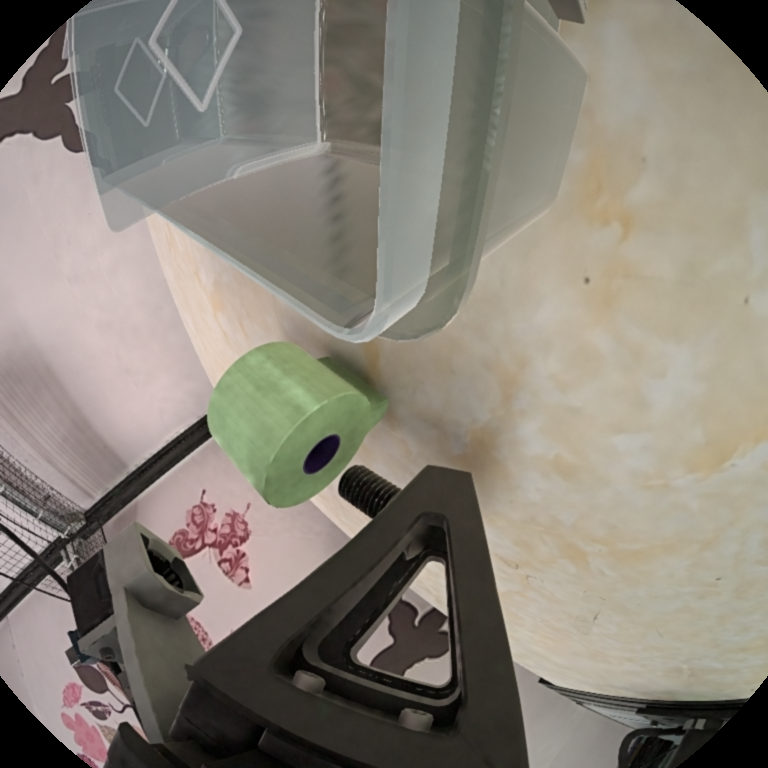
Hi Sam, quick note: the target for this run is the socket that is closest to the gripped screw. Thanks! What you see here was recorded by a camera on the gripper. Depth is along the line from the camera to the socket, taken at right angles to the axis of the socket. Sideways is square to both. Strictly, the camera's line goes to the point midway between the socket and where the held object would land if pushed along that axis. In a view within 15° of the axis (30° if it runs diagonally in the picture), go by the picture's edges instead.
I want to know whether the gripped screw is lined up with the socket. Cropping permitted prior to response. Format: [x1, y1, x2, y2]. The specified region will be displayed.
[260, 380, 480, 600]
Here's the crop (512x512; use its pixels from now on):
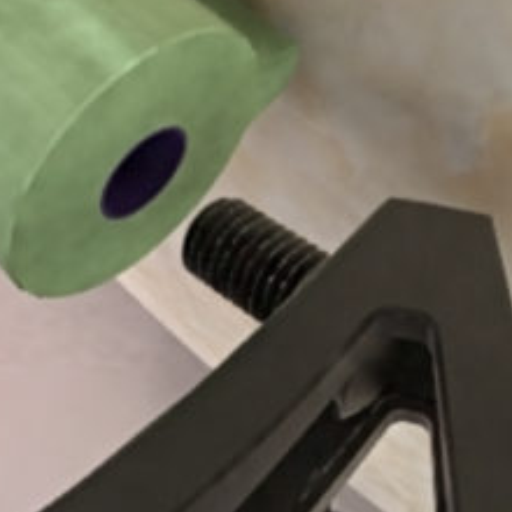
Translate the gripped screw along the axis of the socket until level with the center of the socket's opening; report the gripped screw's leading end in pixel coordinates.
(153, 184)
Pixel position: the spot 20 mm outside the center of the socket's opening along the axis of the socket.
(240, 257)
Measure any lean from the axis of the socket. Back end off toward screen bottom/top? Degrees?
Toward screen top, 6°
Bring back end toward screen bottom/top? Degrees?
Toward screen bottom, 6°
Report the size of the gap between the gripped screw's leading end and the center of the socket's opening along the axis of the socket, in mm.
12.3 mm
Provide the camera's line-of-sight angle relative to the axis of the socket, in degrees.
65°
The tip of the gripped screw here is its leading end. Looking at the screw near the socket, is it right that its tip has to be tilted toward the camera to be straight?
Yes
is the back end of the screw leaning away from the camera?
no
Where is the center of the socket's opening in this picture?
(145, 174)
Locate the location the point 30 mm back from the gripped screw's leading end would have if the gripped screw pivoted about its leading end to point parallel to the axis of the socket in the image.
(362, 359)
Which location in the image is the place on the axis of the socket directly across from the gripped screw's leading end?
(202, 224)
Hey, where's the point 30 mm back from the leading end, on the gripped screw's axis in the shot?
(367, 337)
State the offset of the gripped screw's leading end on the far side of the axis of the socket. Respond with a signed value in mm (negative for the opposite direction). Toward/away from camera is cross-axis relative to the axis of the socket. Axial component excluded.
4.8
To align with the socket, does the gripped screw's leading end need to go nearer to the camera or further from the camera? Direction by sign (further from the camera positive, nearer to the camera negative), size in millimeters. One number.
-4.8
